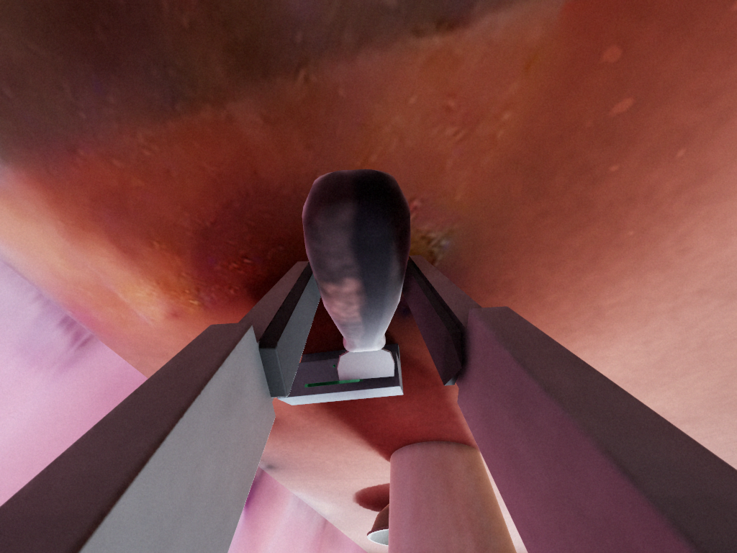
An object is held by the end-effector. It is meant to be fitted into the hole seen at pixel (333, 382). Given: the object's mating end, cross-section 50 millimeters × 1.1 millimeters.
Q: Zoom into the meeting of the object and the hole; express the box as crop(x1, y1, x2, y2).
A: crop(220, 170, 500, 450)
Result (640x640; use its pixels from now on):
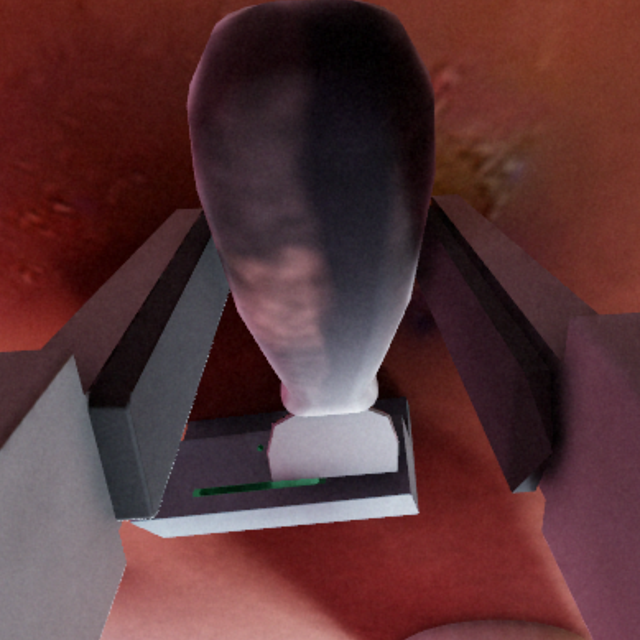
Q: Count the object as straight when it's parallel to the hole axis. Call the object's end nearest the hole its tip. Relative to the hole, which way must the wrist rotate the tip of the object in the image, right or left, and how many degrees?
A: Right, 12 degrees
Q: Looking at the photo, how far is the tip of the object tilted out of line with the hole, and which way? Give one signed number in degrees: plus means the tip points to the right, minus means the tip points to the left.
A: -12°
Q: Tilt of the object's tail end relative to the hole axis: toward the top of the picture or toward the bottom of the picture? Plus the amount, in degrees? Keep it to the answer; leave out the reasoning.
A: Down, 4°
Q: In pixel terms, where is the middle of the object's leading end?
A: [334, 475]
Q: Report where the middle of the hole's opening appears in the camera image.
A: [258, 486]
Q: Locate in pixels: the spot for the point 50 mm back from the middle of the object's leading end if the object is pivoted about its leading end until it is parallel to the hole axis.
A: [301, 429]
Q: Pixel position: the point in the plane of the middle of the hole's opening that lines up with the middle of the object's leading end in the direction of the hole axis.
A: [338, 480]
